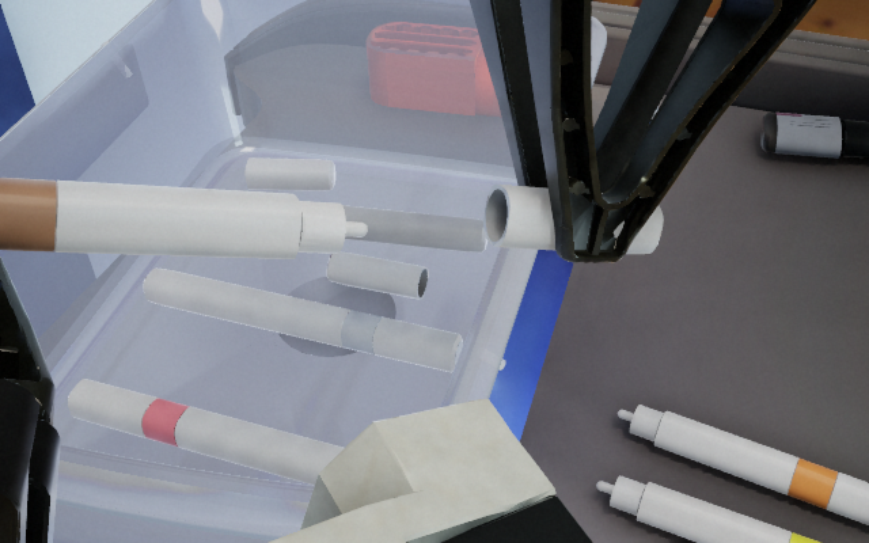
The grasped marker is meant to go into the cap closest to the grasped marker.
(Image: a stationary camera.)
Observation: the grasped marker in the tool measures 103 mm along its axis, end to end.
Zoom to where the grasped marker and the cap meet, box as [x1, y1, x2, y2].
[190, 60, 580, 450]
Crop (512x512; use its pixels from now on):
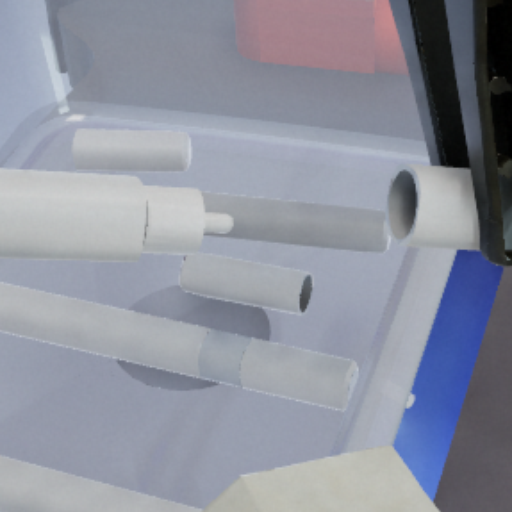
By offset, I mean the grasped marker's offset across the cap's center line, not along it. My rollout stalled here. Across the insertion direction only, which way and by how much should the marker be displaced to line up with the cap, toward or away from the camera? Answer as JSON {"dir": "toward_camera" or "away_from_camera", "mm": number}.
{"dir": "toward_camera", "mm": 6.6}
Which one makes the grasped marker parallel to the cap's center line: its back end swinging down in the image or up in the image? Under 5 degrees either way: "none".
none
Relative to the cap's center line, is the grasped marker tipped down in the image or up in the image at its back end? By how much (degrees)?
down, 0.9 degrees
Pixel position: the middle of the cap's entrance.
(402, 204)
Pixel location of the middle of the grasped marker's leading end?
(233, 223)
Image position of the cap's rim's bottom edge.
(400, 240)
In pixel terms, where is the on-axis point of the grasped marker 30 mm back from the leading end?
(40, 214)
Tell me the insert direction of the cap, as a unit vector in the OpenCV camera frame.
[0.94, 0.04, 0.35]
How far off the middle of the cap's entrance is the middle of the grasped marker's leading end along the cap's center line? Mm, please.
25.7 mm
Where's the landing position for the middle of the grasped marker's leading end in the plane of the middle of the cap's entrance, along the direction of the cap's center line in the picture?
(384, 232)
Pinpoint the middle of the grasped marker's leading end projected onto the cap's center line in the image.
(247, 194)
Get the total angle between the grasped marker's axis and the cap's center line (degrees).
1.8 degrees
